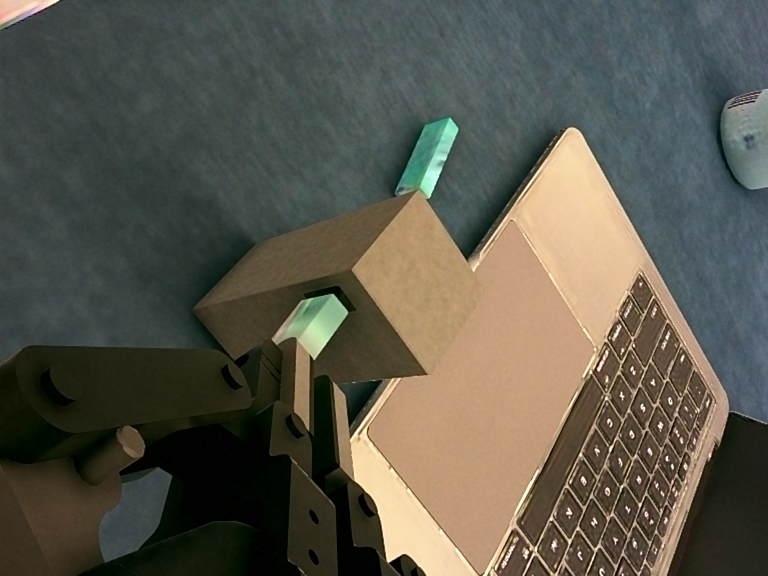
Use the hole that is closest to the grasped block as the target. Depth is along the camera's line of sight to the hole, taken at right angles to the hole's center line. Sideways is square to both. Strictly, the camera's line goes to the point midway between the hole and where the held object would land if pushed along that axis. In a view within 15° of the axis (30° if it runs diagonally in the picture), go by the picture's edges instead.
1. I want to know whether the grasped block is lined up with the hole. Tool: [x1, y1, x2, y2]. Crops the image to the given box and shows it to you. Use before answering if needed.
[280, 260, 400, 380]
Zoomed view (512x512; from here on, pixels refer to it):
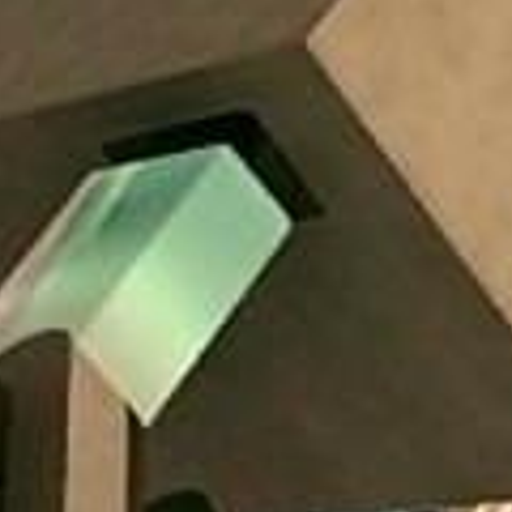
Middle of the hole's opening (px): [210, 179]
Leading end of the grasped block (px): [192, 196]
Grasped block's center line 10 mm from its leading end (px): [110, 305]
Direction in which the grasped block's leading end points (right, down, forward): [0.48, -0.67, 0.56]
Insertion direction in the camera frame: [0.50, -0.63, 0.59]
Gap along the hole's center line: 3.3 mm
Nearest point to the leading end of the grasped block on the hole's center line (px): [183, 211]
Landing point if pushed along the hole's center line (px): [219, 163]

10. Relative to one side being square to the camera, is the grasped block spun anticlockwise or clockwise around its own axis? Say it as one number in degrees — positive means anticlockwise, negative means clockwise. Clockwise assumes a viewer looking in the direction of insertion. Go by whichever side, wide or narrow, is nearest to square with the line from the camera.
-25

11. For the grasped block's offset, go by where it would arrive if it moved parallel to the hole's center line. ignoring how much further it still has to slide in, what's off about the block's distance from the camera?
it's too close

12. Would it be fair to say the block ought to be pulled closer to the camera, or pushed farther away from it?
pushed

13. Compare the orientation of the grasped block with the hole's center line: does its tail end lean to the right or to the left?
Right

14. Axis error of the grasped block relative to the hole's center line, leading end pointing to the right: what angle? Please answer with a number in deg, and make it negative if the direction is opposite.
-2
